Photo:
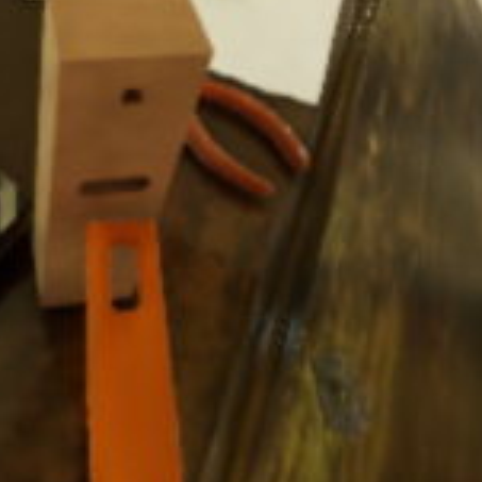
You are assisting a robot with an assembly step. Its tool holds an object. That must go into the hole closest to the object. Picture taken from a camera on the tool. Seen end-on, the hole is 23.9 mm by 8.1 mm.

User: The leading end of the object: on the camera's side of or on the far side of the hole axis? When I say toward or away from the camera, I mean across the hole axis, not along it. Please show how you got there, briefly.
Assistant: Leading end at x=120, y=223, hole at x=113, y=186
Gap along the axis ≈ 8.6 mm
Pushed straight in, it lands at x=115, y=201
Its miss has a component of 15.2 px away from the camera
Scale that way ≈ 1.66 px/mm
Offset = 15.2 / 1.66 = 9.2 mm
So: far side

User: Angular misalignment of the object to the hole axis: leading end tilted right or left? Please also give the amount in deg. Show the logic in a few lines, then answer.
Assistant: Leading end at x=120, y=223
50 mm back along its center line: x=131, y=380
If it were straight, that would be at x=157, y=384
The difference has a component of 24.7 px left
At about 3.78 px/mm, that's 24.7 / 3.78 = 6.5 mm
Its back end leans asin(6.5 / 50) = 7° that way, so its leading end points right
So: 7° right

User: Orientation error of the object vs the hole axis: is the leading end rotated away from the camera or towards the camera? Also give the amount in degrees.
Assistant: 7° away
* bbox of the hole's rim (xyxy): [77, 176, 149, 195]
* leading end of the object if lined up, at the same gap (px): x=119, y=208
